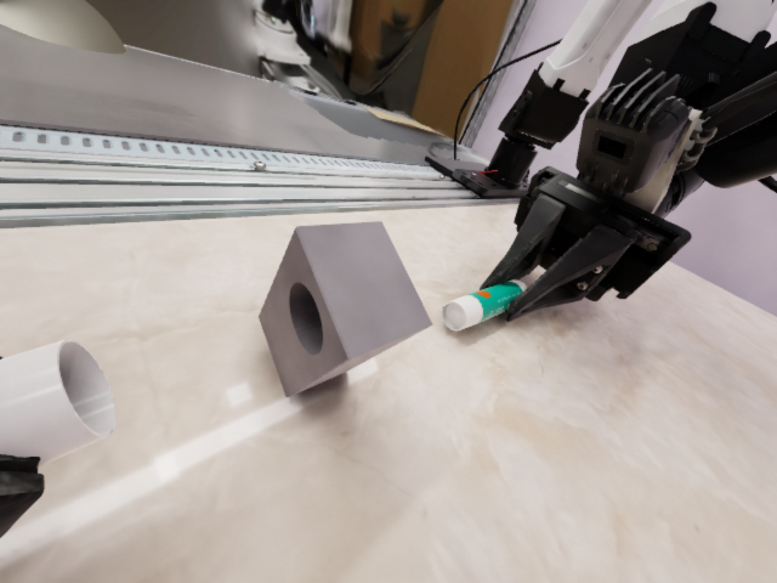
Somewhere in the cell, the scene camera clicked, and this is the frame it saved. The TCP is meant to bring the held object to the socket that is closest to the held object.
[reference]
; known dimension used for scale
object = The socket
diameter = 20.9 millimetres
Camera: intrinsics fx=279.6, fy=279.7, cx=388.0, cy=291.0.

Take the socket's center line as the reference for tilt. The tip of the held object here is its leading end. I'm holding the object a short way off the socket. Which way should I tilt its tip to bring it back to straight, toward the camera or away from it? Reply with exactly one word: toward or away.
away
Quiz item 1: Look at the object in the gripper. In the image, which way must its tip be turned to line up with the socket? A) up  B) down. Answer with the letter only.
B
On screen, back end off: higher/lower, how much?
Lower, 6°
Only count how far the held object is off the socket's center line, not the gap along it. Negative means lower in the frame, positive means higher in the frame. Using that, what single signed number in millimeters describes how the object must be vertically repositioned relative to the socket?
+1.5 mm
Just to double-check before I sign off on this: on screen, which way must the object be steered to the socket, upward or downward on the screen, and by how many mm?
Upward, 1.5 mm
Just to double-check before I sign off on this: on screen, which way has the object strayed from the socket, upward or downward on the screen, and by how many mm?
Downward, 1.5 mm
